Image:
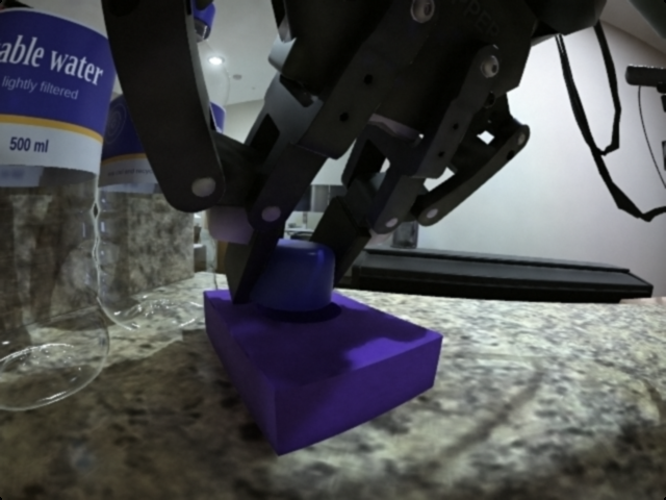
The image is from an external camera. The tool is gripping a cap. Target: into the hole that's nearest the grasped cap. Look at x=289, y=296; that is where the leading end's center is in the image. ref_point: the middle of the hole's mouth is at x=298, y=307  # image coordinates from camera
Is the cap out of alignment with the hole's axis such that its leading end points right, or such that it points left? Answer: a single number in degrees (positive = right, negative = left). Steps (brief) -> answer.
Leading end at x=289, y=296
20 mm back along its center line: x=294, y=243
If it were straight, that would be at x=291, y=242
The difference has a component of 3.0 px right
At about 2.76 px/mm, that's 3.0 / 2.76 = 1.1 mm
Its back end leans asin(1.1 / 20) = 3° that way, so its leading end points left
Answer: -3

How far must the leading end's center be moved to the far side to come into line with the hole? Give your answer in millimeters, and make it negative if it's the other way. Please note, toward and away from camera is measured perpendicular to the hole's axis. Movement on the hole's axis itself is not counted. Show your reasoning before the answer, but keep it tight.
Leading end at x=289, y=296, hole at x=298, y=307
Gap along the axis ≈ 4.6 mm
Pushed straight in, it lands at x=289, y=308
Its miss has a component of 0.5 px to the near side
Scale that way ≈ 0.82 px/mm
Offset = 0.5 / 0.82 = 0.6 mm
Answer: +0.6
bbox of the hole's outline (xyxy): [255, 296, 341, 323]
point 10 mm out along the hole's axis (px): x=299, y=282
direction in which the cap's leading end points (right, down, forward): [-0.11, 0.98, 0.14]
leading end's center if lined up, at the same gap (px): x=298, y=296
